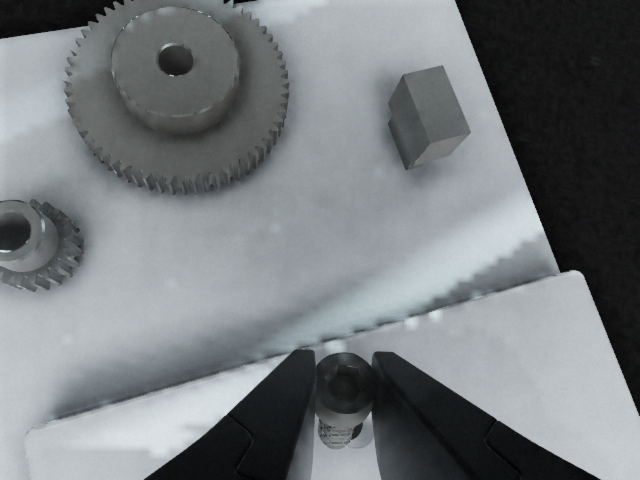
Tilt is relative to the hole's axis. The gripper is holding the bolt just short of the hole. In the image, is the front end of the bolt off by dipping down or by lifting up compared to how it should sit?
down

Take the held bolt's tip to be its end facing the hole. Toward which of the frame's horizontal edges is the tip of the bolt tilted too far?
Toward the bottom edge

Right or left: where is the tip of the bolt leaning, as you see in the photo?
right

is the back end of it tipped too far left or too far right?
left

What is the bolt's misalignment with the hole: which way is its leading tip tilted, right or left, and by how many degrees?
Right, 5 degrees

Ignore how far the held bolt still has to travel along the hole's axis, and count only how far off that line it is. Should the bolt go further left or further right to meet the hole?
right

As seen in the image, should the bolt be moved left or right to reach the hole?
Right

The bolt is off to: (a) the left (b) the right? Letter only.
a
